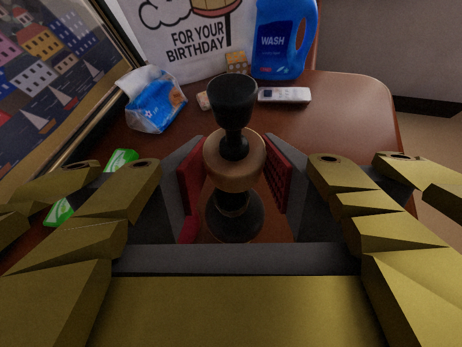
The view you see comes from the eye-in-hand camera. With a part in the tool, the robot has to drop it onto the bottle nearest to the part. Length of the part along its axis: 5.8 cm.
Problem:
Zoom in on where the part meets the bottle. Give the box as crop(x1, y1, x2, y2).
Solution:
crop(120, 40, 350, 270)
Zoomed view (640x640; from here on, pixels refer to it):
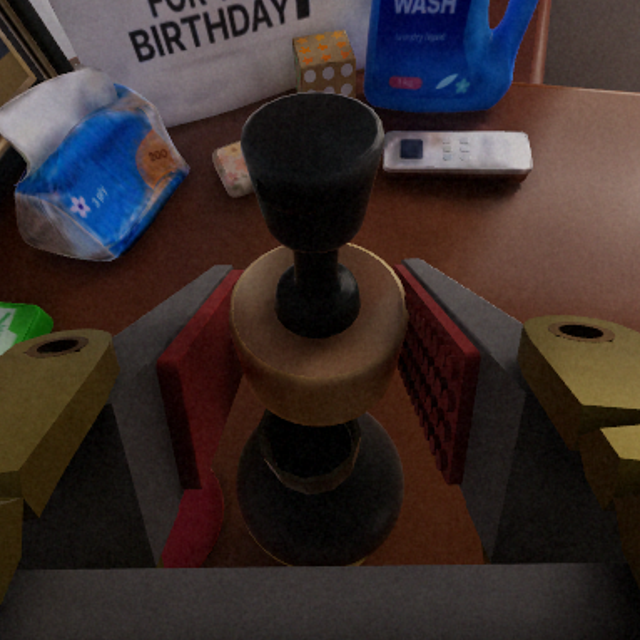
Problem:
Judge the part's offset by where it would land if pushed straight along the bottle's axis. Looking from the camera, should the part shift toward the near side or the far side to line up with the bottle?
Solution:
Near side
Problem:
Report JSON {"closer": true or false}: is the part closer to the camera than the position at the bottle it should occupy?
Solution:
{"closer": false}
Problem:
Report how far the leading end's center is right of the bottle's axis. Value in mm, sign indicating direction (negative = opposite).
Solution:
5.9
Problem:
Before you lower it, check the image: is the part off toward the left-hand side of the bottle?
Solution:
No
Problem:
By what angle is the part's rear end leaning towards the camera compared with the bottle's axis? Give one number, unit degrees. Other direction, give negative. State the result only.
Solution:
-2
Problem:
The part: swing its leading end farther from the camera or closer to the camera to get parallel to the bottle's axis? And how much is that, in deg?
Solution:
Farther, 2°
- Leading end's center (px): [319, 358]
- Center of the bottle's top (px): [308, 430]
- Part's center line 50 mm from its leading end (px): [313, 182]
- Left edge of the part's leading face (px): [244, 368]
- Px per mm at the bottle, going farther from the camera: 3.1
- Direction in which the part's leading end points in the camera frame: [0.04, 0.48, 0.87]
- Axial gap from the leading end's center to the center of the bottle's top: 31.7 mm
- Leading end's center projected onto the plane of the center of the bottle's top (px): [323, 405]
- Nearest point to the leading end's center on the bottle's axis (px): [299, 388]
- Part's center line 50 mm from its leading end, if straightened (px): [302, 193]
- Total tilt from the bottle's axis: 3°
